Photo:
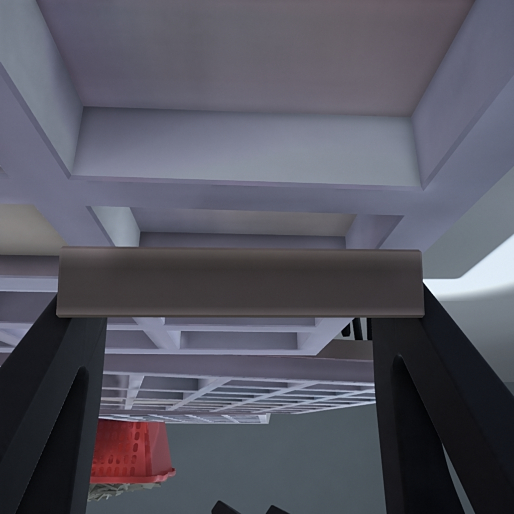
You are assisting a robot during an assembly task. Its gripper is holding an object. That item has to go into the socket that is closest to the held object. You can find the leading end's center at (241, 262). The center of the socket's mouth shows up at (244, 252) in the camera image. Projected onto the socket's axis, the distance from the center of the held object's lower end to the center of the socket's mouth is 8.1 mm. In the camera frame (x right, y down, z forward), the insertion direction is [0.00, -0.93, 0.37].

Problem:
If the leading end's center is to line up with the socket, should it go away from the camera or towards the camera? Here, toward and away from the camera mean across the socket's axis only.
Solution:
away
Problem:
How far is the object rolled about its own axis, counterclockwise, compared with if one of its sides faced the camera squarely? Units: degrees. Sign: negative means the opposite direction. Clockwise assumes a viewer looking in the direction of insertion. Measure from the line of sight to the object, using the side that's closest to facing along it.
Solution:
-1.6
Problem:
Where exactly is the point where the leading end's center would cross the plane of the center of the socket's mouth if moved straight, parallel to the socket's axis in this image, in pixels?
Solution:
(242, 222)
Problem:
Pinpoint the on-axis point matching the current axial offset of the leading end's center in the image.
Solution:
(244, 287)
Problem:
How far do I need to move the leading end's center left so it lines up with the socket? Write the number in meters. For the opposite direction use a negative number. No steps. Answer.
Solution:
-0.001
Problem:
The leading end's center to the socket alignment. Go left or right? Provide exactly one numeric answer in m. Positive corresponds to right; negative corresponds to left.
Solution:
0.001
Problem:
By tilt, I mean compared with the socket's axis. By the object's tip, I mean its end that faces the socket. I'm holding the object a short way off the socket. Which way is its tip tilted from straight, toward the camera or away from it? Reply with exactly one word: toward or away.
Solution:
toward
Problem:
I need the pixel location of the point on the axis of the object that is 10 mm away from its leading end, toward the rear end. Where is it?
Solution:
(241, 317)
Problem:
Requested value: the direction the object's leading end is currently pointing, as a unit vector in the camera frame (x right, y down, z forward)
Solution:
[0.00, -0.99, 0.13]
